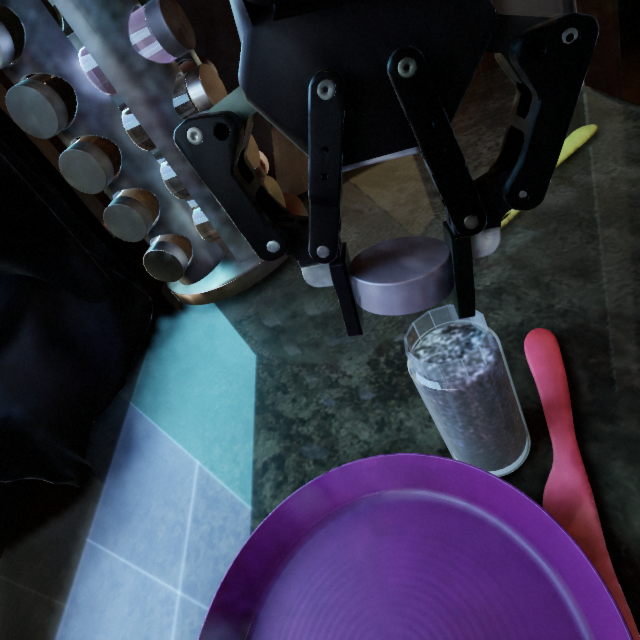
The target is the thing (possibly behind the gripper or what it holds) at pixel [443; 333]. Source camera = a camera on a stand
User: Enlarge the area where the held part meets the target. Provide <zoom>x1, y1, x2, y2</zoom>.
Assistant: <zoom>320, 220, 570, 470</zoom>
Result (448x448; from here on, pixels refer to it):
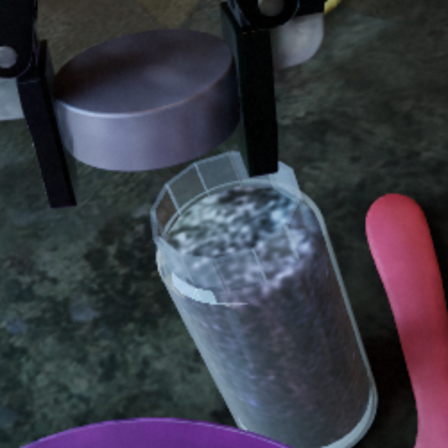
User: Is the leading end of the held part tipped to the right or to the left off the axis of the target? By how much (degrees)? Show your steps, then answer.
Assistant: Leading end at (150, 122)
10 mm back along its center line: (143, 86)
If it were straight, that would be at (136, 91)
The difference has a component of 9.0 px to the right
At about 4.3 px/mm, that's 9.0 / 4.3 = 2.1 mm
Its rear end leans asin(2.1 / 10) = 12° that way, so its leading end points to the left
Answer: 12° left
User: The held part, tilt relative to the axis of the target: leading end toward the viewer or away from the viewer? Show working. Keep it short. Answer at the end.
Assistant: Leading end at (150, 122)
10 mm back along its center line: (143, 86)
If it were straight, that would be at (136, 91)
The difference has a component of 2.7 px away from the viewer
At about 2.38 px/mm, that's 2.7 / 2.38 = 1.1 mm
Its rear end leans asin(1.1 / 10) = 6° that way, so its leading end points toward the viewer
Answer: Toward
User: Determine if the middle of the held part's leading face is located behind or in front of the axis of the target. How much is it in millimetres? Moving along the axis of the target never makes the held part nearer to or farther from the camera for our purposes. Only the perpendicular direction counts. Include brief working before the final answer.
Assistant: Leading end at (150, 122), target at (222, 203)
Gap along the axis ≈ 21.3 mm
Pushed straight on, it lands at (177, 183)
Its miss has a component of 36.0 px away from the viewer
Scale that way ≈ 2.7 px/mm
Offset = 36.0 / 2.7 = 13.3 mm
Answer: 13.3 mm behind
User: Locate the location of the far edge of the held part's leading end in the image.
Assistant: (133, 85)
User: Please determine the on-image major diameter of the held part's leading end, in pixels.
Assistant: 179
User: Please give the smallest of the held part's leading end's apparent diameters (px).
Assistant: 87
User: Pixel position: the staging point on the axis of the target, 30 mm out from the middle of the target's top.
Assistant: (184, 112)
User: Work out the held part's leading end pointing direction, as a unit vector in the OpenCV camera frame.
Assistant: [0.24, 0.82, 0.51]
